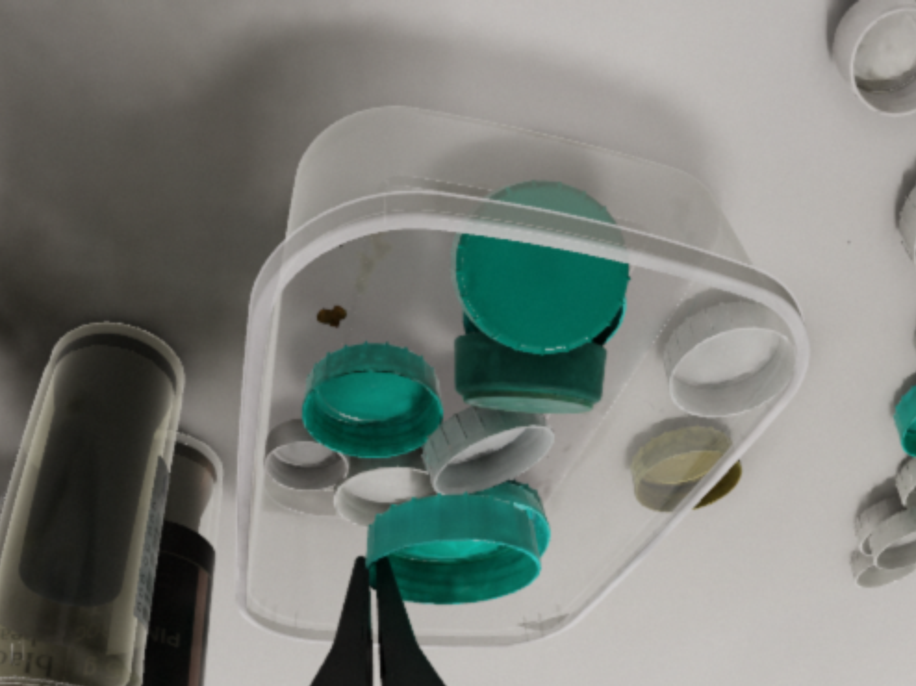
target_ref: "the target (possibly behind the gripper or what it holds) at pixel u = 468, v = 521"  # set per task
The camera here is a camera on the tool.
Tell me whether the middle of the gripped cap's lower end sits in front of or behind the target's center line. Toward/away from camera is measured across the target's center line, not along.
in front
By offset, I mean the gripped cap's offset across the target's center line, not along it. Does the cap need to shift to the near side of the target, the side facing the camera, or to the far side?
far
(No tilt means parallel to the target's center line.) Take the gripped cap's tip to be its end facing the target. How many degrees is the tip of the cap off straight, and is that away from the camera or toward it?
5°, toward the camera
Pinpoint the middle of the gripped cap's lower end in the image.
(450, 528)
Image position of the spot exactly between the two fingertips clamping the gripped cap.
(374, 574)
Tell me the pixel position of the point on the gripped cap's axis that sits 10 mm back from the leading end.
(452, 568)
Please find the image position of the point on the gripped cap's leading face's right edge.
(533, 523)
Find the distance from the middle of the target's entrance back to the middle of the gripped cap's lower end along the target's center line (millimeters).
10.9 mm
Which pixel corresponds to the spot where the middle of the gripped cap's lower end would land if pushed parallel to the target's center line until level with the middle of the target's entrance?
(447, 489)
